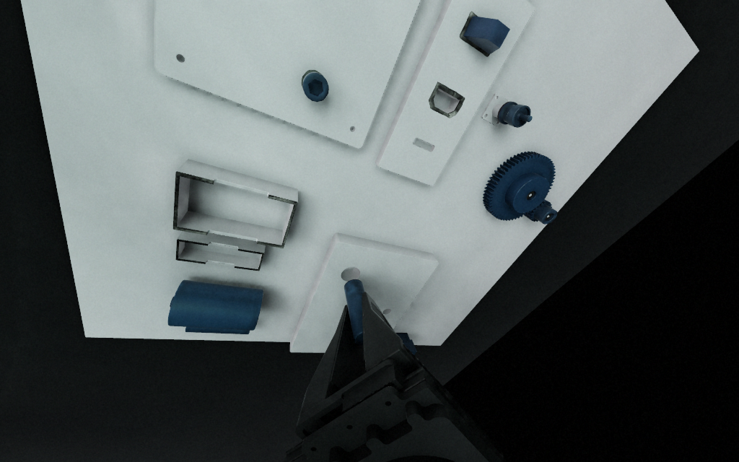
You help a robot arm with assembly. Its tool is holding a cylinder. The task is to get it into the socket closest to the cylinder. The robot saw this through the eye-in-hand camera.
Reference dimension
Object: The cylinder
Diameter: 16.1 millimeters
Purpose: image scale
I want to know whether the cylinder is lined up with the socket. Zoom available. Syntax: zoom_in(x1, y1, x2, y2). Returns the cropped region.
zoom_in(310, 250, 410, 350)
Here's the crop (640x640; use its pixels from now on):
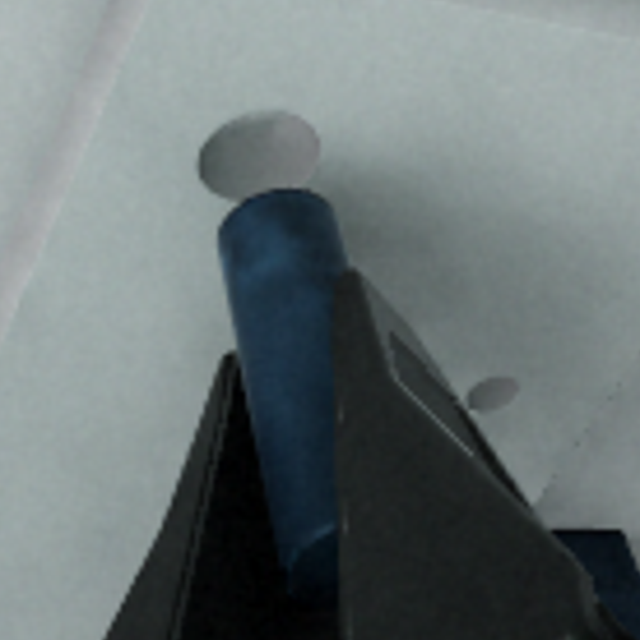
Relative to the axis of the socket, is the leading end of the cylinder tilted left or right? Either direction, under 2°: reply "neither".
neither
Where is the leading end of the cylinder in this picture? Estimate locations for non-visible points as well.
[277, 231]
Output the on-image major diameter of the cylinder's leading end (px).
124 px
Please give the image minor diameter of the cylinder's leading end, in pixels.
87 px
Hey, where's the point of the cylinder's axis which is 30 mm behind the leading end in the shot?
[322, 416]
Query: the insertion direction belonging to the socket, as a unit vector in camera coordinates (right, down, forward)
[-0.24, -0.56, 0.79]
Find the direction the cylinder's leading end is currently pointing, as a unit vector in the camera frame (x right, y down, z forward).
[-0.23, -0.53, 0.82]
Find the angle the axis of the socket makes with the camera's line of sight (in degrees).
46°
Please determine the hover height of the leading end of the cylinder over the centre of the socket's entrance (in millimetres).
15.1 mm
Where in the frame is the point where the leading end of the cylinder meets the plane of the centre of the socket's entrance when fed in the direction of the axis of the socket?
[257, 150]
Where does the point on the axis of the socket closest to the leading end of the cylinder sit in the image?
[280, 238]
